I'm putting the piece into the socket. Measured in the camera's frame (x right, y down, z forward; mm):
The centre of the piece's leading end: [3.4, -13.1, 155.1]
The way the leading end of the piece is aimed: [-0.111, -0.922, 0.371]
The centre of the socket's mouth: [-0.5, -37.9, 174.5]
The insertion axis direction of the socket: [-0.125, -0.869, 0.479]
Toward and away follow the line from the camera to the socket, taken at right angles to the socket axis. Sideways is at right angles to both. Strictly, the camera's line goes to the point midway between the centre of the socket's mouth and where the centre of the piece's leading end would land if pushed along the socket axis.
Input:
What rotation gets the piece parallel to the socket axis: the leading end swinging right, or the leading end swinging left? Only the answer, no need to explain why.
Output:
Left
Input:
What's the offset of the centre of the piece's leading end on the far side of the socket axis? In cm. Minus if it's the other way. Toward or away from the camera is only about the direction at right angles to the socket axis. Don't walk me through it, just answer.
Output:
-0.5
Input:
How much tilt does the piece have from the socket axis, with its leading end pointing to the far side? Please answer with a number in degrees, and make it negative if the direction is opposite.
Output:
-6.8
